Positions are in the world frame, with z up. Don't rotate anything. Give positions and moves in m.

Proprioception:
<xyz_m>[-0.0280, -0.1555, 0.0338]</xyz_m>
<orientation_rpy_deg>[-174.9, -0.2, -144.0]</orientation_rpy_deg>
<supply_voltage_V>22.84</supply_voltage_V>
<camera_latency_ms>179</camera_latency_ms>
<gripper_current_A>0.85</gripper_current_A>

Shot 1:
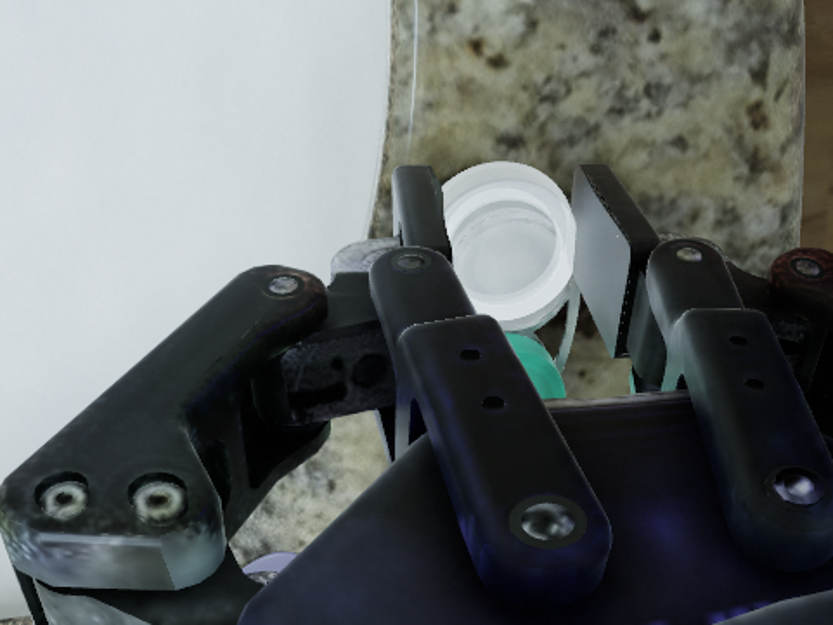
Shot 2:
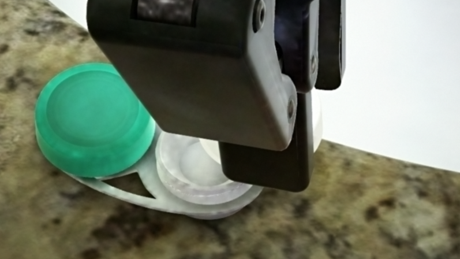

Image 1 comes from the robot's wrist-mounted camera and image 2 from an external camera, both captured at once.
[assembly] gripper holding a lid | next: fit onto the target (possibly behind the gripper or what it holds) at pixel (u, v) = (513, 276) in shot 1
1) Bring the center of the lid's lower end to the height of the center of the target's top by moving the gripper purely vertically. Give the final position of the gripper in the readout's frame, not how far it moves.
[-0.0280, -0.1555, 0.0273]
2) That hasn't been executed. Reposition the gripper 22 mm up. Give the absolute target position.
[-0.0280, -0.1555, 0.0558]
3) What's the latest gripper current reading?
0.85 A
